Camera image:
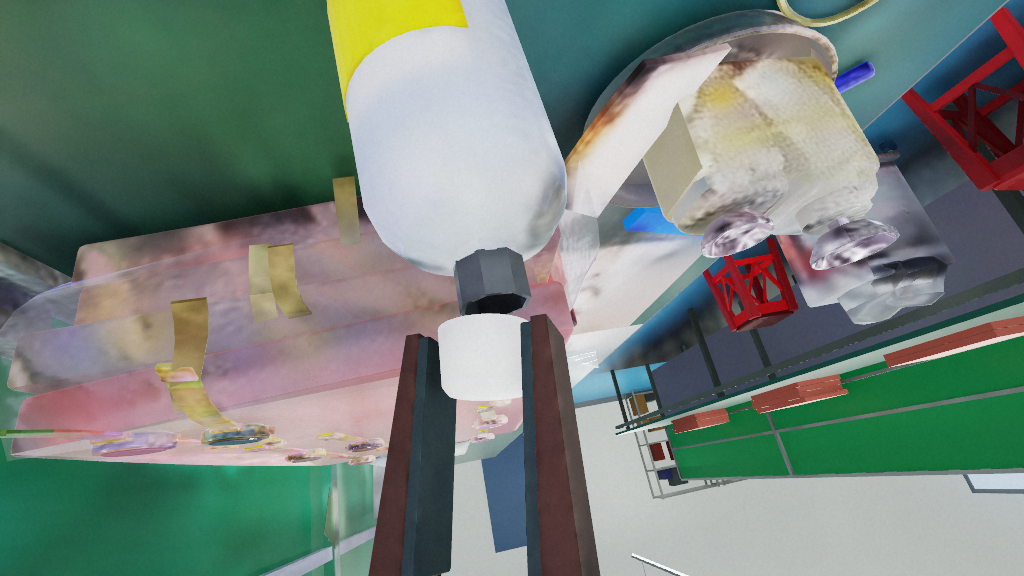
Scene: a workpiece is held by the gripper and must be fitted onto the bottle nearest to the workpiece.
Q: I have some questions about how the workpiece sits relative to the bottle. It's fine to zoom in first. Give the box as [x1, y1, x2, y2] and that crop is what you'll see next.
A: [410, 240, 570, 400]
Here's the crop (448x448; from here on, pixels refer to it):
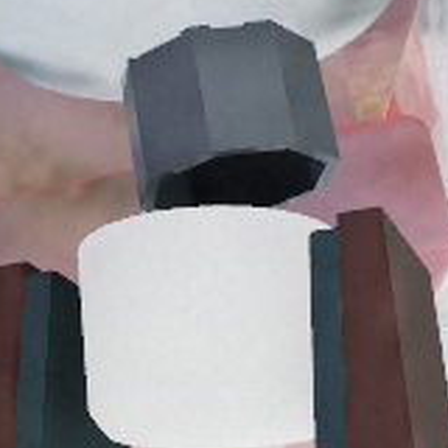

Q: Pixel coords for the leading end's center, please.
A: [210, 251]

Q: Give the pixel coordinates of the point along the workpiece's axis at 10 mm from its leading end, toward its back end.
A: [213, 343]

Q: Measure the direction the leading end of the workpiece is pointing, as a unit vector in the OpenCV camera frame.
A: [-0.05, -0.92, 0.39]

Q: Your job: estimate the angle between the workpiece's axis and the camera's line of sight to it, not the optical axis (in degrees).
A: 72 degrees

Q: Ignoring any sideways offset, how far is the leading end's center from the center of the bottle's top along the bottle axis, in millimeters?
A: 8.5 mm

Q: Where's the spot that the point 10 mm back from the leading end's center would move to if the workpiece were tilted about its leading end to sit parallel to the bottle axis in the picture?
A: [226, 341]

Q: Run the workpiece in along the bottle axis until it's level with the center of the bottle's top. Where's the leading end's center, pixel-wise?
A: [197, 178]

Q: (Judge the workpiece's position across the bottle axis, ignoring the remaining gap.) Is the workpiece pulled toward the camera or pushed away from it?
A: pulled

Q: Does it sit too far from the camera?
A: No.

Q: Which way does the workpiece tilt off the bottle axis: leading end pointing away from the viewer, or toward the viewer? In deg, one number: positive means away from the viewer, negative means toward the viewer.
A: 1

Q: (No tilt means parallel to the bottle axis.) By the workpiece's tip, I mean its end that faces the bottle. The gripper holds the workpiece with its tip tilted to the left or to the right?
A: The tip is tilted to the right.

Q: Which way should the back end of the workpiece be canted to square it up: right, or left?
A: It should be canted right.

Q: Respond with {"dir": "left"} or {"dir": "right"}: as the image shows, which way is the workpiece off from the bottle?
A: {"dir": "left"}

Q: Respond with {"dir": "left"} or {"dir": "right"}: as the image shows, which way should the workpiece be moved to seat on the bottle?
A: {"dir": "right"}
